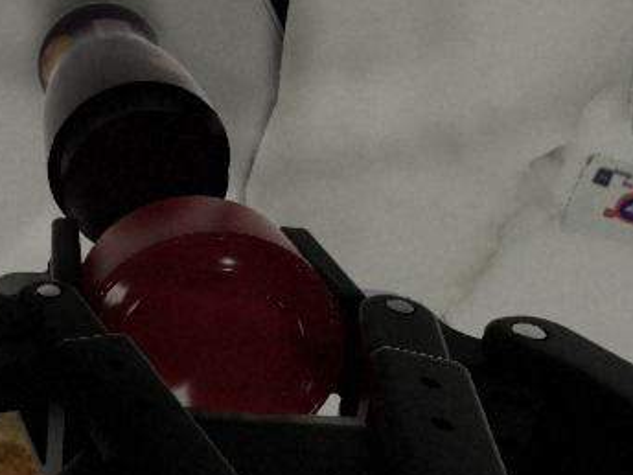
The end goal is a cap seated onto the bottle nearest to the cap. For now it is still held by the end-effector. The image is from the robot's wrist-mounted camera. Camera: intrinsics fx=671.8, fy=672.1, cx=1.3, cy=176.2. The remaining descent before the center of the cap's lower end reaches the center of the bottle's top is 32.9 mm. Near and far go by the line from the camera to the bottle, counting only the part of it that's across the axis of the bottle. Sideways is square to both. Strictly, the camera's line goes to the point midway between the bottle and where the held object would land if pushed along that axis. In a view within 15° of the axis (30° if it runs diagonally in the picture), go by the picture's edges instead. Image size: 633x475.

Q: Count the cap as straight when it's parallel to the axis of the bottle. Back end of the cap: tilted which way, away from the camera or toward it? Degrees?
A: Toward the camera, 10°

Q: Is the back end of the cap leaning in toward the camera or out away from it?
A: toward

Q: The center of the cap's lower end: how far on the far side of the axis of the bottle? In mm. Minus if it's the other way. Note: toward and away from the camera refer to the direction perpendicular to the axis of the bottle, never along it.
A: 12.1

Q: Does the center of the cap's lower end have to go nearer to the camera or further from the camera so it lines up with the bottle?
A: nearer

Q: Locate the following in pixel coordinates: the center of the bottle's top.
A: (145, 186)

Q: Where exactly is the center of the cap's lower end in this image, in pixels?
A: (188, 302)

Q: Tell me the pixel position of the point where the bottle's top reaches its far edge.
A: (170, 251)

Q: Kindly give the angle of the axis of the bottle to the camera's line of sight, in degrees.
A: 30

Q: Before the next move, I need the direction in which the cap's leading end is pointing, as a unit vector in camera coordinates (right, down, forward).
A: [0.08, -0.30, 0.95]

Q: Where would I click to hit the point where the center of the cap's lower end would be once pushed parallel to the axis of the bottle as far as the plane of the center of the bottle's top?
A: (159, 224)
